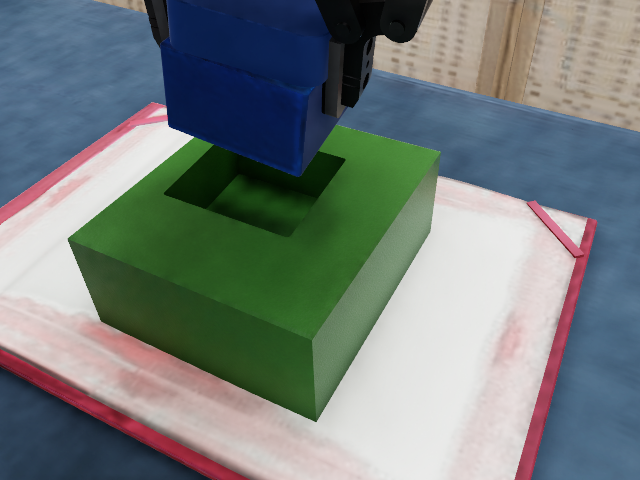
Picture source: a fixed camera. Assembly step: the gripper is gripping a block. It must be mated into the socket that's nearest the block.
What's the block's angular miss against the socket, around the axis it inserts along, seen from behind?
2.8 degrees counterclockwise
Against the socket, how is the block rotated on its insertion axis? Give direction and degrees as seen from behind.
Anticlockwise 2.8°
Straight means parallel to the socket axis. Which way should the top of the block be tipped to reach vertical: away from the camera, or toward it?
away
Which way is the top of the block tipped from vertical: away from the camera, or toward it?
toward
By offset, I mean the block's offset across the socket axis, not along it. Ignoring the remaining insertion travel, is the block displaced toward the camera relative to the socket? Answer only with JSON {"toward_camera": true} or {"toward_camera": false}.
{"toward_camera": false}
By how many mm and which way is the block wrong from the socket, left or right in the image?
5.0 mm right
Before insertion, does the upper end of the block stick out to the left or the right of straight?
right
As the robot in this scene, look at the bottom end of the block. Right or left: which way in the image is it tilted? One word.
left
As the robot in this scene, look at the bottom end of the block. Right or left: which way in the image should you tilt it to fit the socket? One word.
right
